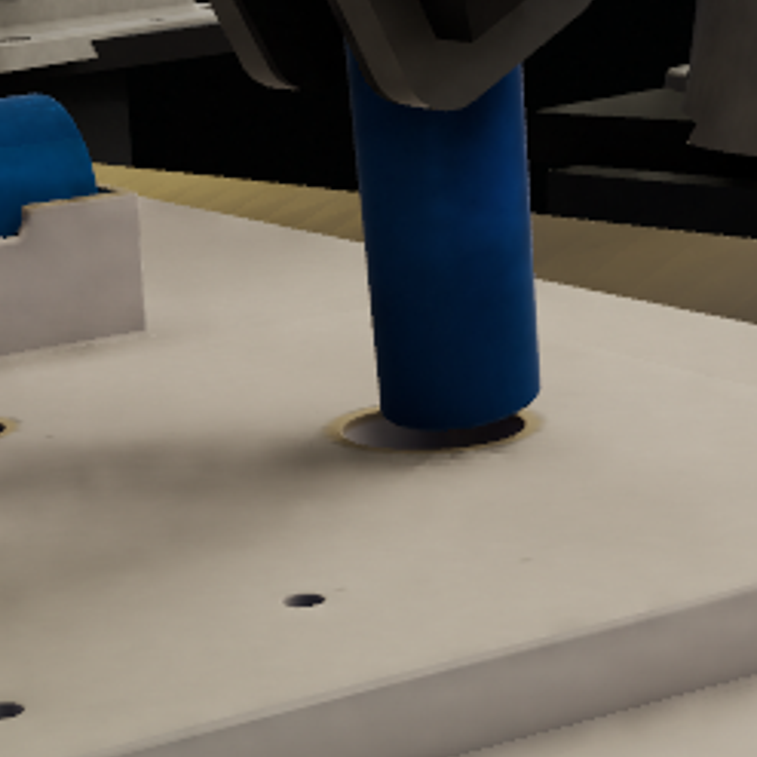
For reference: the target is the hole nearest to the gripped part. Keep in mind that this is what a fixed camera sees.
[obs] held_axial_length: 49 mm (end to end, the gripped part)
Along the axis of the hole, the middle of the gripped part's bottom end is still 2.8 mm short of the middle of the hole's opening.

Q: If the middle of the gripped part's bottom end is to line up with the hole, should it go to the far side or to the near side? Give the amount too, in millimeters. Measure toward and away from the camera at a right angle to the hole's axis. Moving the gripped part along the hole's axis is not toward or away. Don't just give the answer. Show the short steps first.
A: Bottom at (460, 405), hole at (432, 425)
Gap along the axis ≈ 2.8 mm
Pushed straight in, it lands at (461, 433)
Its miss has a component of 8.7 px to the near side
Scale that way ≈ 2.56 px/mm
Offset = 8.7 / 2.56 = 3.4 mm
So: Far side, 3.4 mm
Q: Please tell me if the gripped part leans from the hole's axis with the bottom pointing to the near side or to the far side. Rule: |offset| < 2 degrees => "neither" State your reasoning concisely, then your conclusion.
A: Bottom at (460, 405)
20 mm back along its center line: (444, 200)
If it were straight, that would be at (459, 194)
The difference has a component of 3.2 px to the near side
At about 1.64 px/mm, that's 3.2 / 1.64 = 2.0 mm
Its rear end leans asin(2.0 / 20) = 6° that way, so its bottom points to the far side
So: Far side
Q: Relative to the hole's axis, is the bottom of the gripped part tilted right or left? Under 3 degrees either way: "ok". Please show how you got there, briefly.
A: Bottom at (460, 405)
20 mm back along its center line: (444, 200)
If it were straight, that would be at (459, 194)
The difference has a component of 15.3 px left
At about 10.92 px/mm, that's 15.3 / 10.92 = 1.4 mm
Its rear end leans asin(1.4 / 20) = 4° that way, so its bottom points right
So: Right
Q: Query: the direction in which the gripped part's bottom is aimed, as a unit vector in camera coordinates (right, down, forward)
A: [0.16, 0.87, 0.46]
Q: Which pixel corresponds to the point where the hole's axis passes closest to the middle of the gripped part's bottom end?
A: (432, 398)
